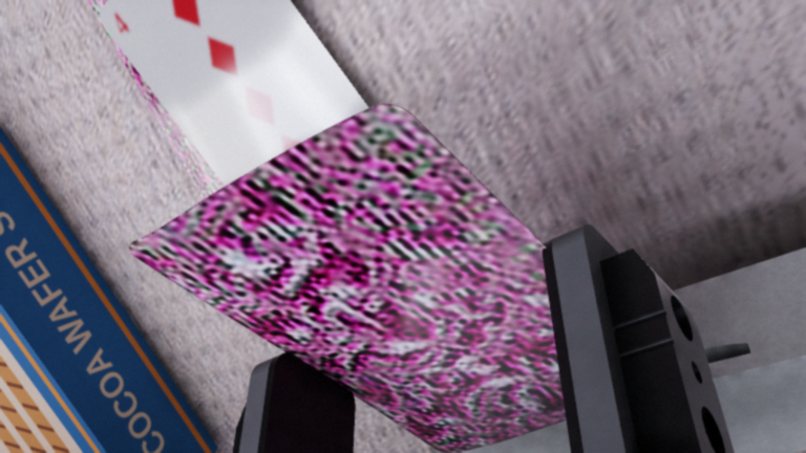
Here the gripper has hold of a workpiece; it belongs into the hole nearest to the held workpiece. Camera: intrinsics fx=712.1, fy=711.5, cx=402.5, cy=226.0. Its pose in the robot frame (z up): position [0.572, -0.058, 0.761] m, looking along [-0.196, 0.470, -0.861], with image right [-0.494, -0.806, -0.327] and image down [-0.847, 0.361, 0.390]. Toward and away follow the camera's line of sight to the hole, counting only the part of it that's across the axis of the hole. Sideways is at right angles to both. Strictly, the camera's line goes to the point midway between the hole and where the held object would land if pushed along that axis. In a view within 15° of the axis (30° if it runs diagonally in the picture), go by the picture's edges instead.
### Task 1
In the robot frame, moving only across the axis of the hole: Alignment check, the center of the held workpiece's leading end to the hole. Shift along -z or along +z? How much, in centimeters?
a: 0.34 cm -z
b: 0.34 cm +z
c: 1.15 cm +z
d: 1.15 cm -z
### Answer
d
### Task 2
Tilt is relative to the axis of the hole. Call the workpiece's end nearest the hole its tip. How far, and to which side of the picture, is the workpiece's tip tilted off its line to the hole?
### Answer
3° to the right
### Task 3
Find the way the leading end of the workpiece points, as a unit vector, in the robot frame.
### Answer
[-0.88, -0.04, -0.48]
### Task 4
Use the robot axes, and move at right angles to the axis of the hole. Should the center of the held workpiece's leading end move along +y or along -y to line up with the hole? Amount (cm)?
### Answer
-y, 0.92 cm
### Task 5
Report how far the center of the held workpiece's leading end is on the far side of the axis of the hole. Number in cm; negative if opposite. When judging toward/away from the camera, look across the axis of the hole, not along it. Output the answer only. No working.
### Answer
-0.54
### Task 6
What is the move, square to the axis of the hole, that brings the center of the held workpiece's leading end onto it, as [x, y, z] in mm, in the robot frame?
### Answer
[5.7, -9.2, -11.5]
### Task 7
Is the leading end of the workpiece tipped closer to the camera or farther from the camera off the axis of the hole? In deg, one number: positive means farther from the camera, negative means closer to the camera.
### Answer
1
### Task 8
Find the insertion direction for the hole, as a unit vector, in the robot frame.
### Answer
[-0.90, 0.00, -0.44]
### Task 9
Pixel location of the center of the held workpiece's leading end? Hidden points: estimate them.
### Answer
(554, 423)
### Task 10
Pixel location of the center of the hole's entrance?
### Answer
(608, 380)
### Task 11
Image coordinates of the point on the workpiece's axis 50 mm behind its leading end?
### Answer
(403, 309)
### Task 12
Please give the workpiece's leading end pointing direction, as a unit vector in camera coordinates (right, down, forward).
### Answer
[0.62, 0.54, 0.56]
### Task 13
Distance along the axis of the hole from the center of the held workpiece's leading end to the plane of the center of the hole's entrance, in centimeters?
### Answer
0.98 cm
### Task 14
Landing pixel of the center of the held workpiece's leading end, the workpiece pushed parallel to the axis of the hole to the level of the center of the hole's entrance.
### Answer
(575, 443)
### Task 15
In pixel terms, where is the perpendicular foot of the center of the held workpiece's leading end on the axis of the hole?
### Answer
(589, 358)
